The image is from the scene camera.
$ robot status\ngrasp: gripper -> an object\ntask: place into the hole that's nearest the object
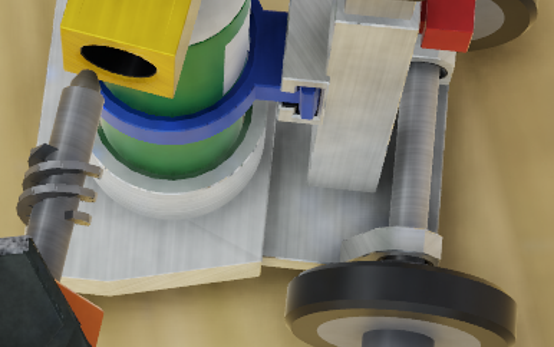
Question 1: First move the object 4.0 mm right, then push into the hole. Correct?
No. Swing the object's rear end 3° left and 4° away from the camera, pivoting on its leading end. Then make that move, and slide it straight in.
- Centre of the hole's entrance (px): (117, 63)
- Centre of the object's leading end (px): (89, 71)
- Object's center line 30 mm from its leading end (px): (46, 243)
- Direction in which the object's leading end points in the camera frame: [0.22, -0.90, 0.37]
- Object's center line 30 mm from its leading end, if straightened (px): (35, 245)
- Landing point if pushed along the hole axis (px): (94, 54)
